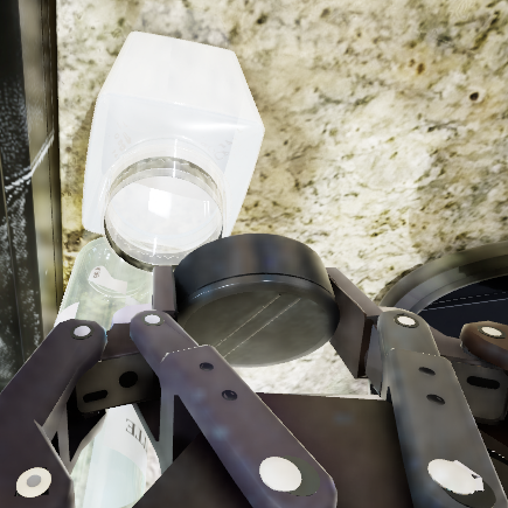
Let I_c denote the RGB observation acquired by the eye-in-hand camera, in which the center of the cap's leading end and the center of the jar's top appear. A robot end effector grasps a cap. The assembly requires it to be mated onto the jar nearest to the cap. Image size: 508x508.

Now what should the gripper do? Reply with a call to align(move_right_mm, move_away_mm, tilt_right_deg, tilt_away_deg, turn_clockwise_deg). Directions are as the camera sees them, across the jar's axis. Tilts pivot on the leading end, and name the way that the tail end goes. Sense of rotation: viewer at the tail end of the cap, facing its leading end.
align(-29.6, -13.9, -1, -12, 0)
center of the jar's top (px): [162, 228]
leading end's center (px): [246, 282]
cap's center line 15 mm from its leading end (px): [252, 319]
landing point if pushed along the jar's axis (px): [241, 253]
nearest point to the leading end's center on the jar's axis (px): [161, 255]
